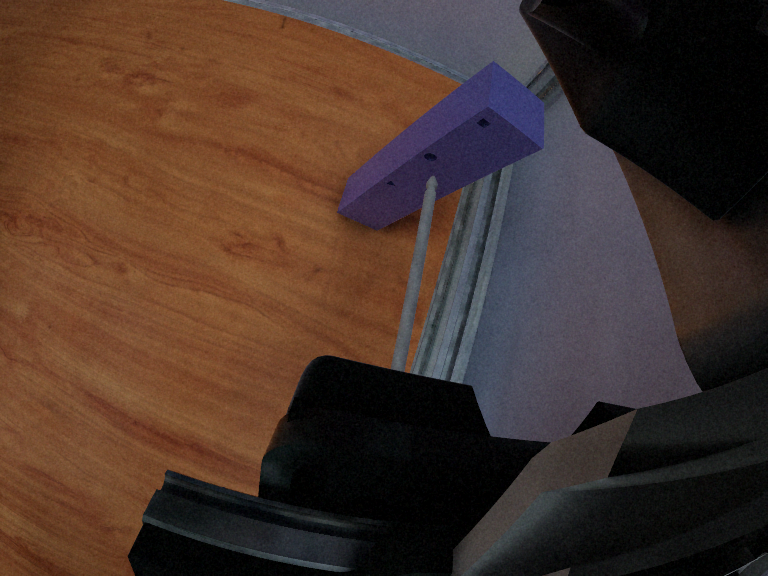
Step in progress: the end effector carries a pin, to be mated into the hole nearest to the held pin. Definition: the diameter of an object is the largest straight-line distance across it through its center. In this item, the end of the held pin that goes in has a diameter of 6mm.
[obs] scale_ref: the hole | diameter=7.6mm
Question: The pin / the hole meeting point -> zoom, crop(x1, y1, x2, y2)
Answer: crop(370, 110, 490, 230)
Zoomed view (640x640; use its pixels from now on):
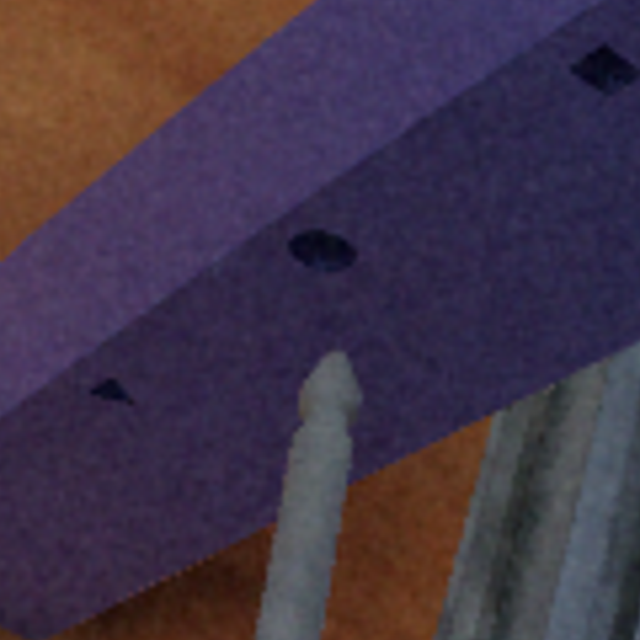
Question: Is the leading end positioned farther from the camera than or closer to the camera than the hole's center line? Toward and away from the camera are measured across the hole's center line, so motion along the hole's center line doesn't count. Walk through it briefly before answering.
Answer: Leading end at [337, 357], hole at [322, 251]
Gap along the axis ≈ 19.1 mm
Pushed straight in, it lands at [368, 212]
Its miss has a component of 48.5 px closer to the camera
Scale that way ≈ 5.38 px/mm
Offset = 48.5 / 5.38 = 9.0 mm
Answer: Closer
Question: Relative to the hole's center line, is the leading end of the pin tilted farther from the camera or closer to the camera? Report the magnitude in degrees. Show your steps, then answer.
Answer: Leading end at [337, 357]
20 mm back along its center line: [311, 508]
If it were straight, that would be at [301, 524]
The difference has a component of 15.0 px closer to the camera
At about 4.87 px/mm, that's 15.0 / 4.87 = 3.1 mm
Its tail end leans asin(3.1 / 20) = 9° that way, so its leading end points farther from the camera
Answer: Farther, 9°
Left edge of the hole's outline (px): [288, 243]
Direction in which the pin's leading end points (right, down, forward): [0.20, -0.89, 0.41]
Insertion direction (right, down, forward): [0.23, -0.94, 0.26]
